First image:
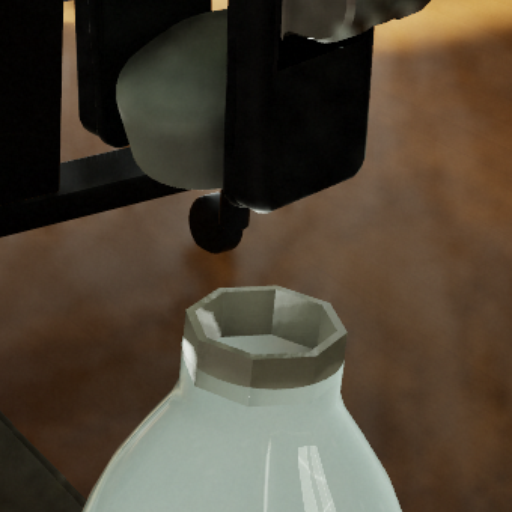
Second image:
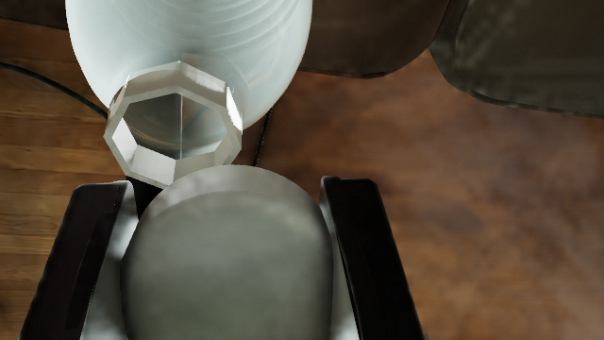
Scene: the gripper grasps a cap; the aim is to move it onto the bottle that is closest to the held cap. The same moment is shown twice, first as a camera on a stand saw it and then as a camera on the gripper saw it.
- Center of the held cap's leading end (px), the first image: (228, 127)
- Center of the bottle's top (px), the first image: (265, 320)
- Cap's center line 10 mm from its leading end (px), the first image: (214, 73)
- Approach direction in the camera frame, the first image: [0.01, 0.87, 0.50]
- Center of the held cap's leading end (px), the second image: (234, 259)
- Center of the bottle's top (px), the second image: (173, 143)
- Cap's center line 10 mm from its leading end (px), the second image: (233, 295)
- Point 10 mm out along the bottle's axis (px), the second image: (169, 179)
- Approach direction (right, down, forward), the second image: [-0.09, -0.65, 0.75]
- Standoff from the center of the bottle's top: 28 mm
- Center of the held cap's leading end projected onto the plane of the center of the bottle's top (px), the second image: (234, 141)
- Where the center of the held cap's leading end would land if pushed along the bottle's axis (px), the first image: (215, 294)

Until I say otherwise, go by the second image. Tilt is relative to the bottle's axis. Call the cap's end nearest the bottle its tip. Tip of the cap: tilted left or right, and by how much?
Right by 3°

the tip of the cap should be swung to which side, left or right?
left

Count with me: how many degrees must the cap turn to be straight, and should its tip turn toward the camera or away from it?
22 degrees, toward the camera.

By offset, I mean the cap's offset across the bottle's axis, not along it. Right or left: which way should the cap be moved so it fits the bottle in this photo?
left

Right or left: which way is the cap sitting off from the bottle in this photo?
right

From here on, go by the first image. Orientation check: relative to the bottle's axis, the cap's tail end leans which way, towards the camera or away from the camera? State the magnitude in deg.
Towards, 16°

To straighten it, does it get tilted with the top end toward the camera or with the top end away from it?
Top away
